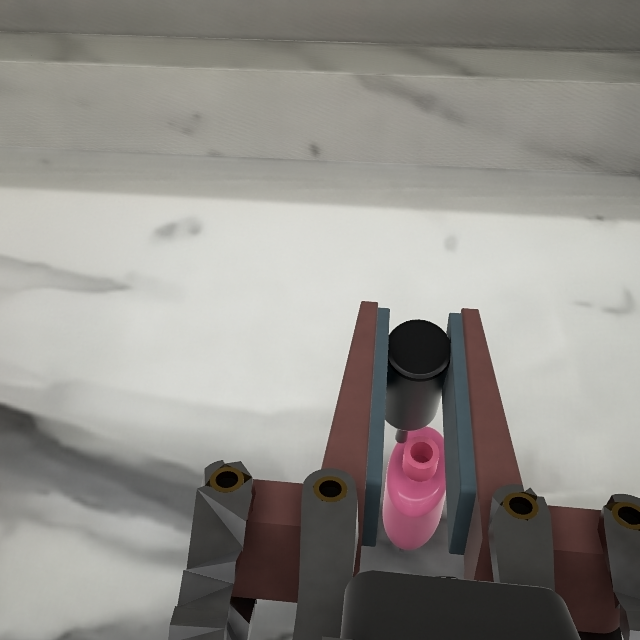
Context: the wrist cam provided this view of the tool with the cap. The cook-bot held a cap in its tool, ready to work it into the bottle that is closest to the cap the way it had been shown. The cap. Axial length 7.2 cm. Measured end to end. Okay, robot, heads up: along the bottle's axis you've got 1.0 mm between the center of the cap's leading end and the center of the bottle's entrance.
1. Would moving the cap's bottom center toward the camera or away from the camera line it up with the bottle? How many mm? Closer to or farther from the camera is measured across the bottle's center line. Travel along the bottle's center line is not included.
Toward, 4 mm
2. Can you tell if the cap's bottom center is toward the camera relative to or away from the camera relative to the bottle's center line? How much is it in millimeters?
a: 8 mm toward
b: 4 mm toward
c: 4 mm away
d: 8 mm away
c
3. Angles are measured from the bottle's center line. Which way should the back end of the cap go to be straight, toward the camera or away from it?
Away from the camera, by 7°.
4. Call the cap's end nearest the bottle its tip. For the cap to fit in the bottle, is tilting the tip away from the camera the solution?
No
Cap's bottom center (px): (401,437)
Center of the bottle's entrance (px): (421,452)
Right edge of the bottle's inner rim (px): (433,454)
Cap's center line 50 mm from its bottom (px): (412,381)
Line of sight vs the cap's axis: 17°
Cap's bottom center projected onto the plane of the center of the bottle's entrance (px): (401,438)
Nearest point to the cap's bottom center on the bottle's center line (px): (421,451)
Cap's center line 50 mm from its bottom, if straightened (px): (409,358)
